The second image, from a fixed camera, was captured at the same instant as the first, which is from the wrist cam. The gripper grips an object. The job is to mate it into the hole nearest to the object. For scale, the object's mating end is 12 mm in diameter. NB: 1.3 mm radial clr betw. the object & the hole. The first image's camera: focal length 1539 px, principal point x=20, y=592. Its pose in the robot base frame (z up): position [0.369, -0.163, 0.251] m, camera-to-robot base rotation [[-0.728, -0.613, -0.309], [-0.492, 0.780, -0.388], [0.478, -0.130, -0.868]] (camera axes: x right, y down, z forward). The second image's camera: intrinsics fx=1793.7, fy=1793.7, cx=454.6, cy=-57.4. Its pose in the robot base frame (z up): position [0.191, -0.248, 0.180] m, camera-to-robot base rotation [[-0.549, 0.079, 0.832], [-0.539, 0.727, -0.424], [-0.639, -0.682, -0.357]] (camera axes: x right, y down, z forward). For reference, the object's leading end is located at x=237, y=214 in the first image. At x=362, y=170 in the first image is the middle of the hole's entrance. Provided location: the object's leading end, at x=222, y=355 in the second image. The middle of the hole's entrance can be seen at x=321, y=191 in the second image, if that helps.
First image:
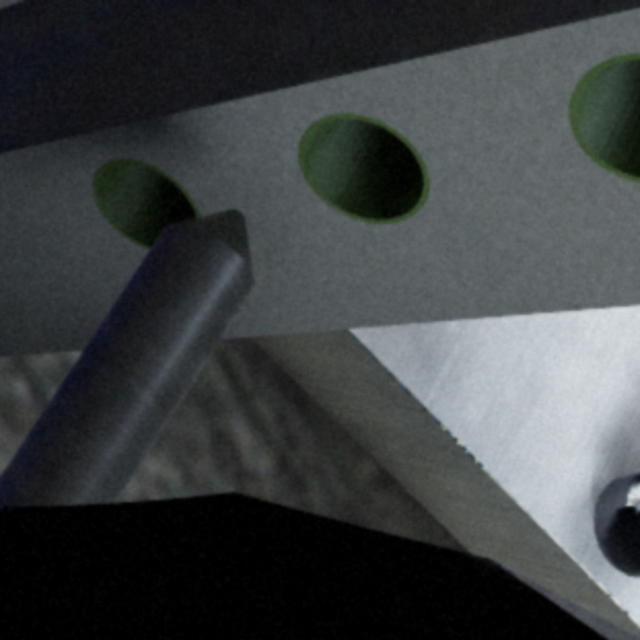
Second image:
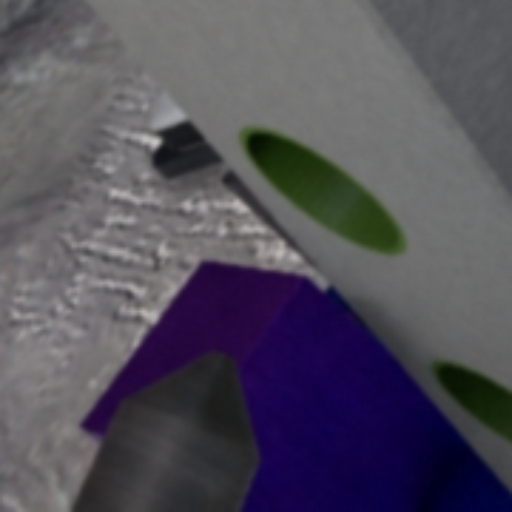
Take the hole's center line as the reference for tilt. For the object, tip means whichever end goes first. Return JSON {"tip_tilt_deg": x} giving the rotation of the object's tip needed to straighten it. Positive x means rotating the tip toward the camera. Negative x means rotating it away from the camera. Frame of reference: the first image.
{"tip_tilt_deg": -13}
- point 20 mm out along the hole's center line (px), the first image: x=288, y=293
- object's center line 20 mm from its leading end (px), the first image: x=144, y=357
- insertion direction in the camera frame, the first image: [0.49, -0.78, 0.39]
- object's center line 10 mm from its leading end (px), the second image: x=170, y=476
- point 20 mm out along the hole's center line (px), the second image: x=167, y=405
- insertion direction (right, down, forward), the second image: [0.54, -0.73, 0.42]
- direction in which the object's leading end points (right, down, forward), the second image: [0.36, -0.85, 0.39]
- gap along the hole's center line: 13.0 mm
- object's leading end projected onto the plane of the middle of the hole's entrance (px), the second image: x=315, y=227
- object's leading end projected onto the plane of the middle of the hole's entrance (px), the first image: x=286, y=137
